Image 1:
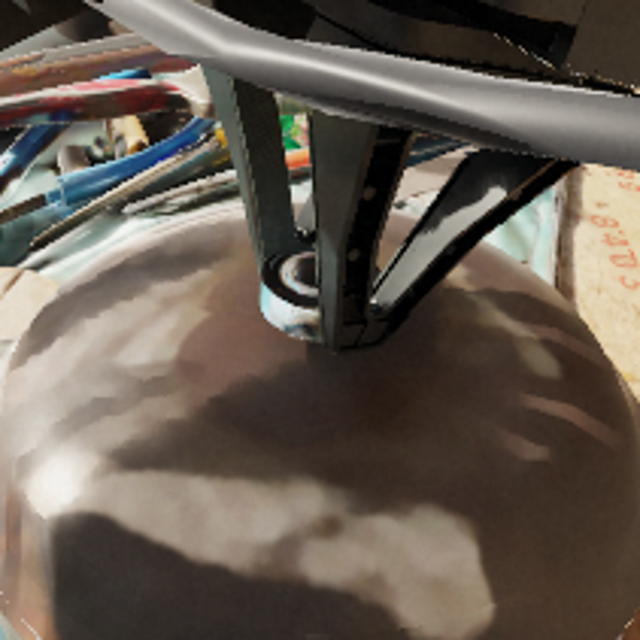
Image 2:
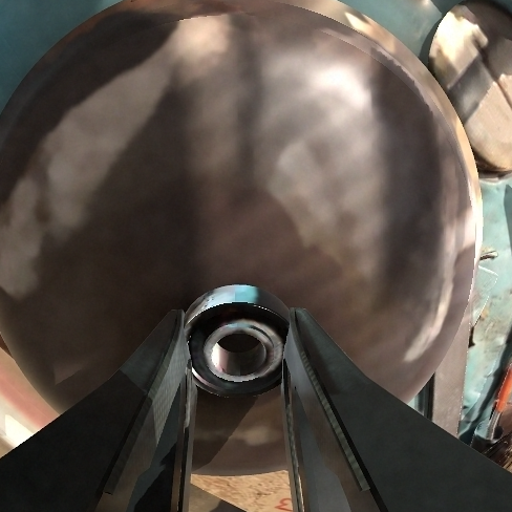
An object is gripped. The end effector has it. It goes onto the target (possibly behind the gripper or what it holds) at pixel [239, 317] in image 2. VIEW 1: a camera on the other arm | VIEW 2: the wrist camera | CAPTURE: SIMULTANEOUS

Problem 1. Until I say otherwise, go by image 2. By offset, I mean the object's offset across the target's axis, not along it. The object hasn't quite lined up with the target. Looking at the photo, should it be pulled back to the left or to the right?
It should be pulled back to the right.

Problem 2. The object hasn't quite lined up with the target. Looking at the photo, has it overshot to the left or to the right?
It has overshot to the left.

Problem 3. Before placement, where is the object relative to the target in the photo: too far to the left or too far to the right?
It's too far to the left.

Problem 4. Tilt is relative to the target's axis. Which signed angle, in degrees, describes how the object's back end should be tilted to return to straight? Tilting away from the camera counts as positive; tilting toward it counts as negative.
-4°

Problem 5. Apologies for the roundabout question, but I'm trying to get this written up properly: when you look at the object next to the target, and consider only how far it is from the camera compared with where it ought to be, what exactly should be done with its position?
Move it closer to the camera
